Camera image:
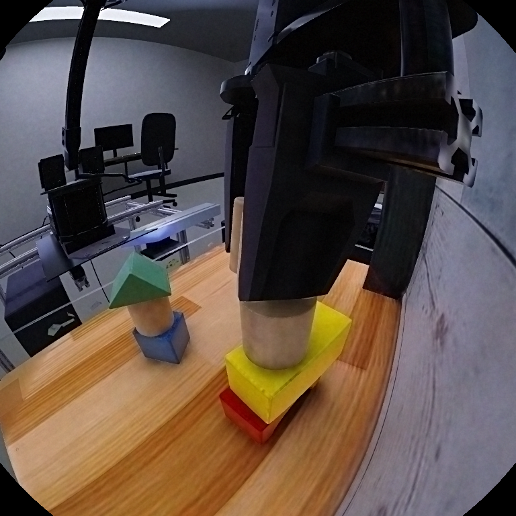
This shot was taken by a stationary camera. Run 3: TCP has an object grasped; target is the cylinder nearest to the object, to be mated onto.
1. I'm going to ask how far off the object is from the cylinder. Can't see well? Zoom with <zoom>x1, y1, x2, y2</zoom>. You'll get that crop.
<zoom>170, 190, 360, 380</zoom>
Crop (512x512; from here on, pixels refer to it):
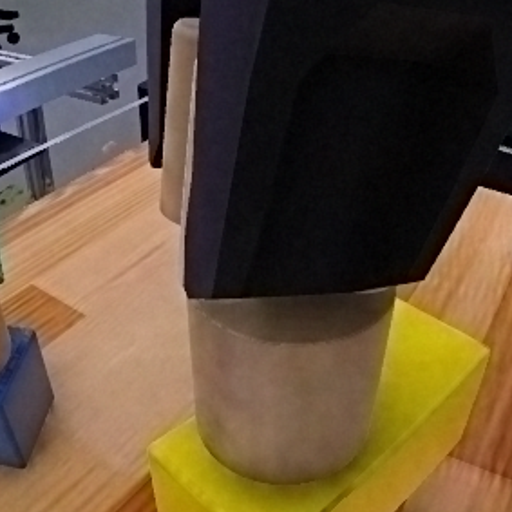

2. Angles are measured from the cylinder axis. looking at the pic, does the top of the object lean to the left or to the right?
right

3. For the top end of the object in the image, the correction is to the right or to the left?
left

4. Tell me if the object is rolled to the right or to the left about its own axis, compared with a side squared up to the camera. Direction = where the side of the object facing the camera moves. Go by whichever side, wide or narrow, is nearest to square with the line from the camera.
right

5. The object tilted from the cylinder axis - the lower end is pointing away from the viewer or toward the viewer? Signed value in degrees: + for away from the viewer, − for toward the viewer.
-3

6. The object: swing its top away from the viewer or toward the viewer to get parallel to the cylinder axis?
toward

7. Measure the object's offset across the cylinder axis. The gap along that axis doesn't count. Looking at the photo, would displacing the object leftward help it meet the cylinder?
No
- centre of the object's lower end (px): (270, 238)
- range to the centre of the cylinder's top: 8.2 cm
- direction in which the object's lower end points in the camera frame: [-0.11, 0.90, 0.43]
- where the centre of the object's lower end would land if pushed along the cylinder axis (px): (269, 276)
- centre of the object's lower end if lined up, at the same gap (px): (293, 234)
